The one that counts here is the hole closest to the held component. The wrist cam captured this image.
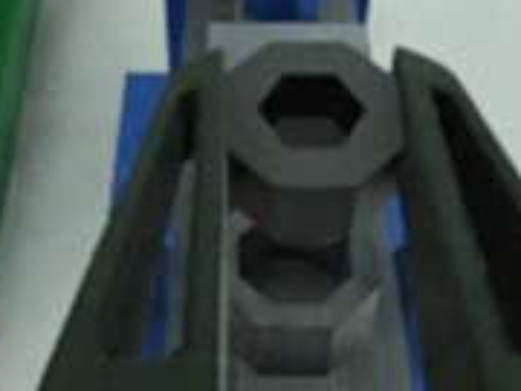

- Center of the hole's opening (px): [294, 256]
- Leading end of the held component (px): [302, 200]
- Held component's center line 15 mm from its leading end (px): [308, 137]
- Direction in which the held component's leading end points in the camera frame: [0.00, 0.64, 0.77]
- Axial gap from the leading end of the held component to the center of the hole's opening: 0.0135 m
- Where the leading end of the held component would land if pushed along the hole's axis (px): [297, 255]

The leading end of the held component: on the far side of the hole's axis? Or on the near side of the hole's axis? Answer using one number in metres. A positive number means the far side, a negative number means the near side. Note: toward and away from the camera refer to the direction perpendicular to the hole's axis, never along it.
0.0002

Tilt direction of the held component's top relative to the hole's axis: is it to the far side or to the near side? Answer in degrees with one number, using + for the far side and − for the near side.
-5.5

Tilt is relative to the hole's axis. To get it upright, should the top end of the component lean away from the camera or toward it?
away

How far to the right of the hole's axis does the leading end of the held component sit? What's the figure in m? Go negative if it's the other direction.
0.0005

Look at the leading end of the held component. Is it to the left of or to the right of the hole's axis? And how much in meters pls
Right, 0.0005 m
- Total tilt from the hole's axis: 5.5 degrees
